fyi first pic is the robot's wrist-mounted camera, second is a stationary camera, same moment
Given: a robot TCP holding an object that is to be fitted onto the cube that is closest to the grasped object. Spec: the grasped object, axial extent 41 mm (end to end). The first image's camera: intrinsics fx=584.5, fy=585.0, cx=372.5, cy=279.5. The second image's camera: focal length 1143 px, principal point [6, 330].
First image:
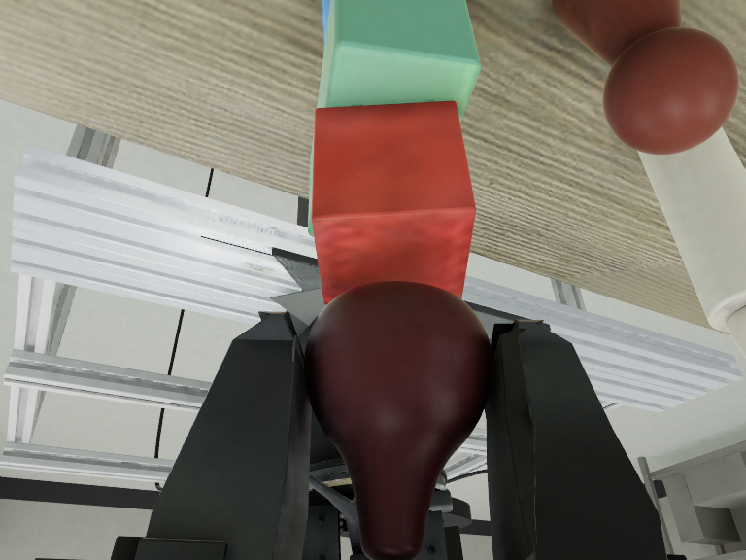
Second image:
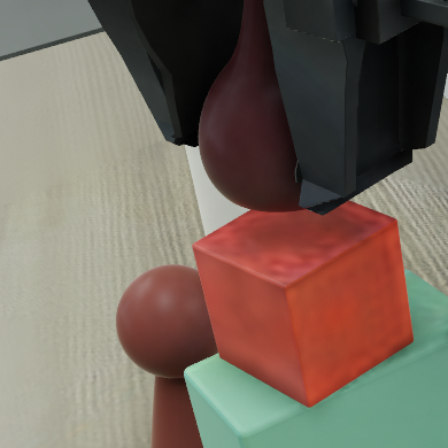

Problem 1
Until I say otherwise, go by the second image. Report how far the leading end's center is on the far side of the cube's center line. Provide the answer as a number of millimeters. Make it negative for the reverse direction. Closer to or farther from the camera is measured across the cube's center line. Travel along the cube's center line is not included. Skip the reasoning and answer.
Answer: +1.5

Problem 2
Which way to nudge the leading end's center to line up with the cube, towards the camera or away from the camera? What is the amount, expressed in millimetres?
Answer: 1.5 mm towards

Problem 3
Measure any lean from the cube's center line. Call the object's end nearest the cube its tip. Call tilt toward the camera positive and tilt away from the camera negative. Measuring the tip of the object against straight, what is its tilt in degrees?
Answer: -4°

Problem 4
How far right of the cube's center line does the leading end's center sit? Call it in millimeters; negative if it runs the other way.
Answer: +1.7

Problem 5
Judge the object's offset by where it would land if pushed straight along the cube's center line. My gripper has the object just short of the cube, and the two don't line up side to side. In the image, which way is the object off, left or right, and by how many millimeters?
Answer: Right, 1.7 mm
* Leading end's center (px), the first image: [399, 321]
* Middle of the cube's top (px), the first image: [394, 265]
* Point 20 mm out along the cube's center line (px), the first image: [400, 358]
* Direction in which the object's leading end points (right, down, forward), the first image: [0.06, -0.83, 0.55]
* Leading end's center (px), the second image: [289, 173]
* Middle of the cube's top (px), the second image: [291, 229]
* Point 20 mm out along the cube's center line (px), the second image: [274, 139]
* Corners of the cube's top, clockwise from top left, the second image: [187, 241], [299, 179], [402, 216], [281, 287]
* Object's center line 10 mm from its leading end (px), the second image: [285, 128]
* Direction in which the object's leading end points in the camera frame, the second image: [0.23, 0.78, 0.58]
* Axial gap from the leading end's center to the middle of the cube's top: 11.3 mm
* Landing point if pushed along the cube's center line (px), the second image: [298, 223]
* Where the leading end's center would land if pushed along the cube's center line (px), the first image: [395, 271]
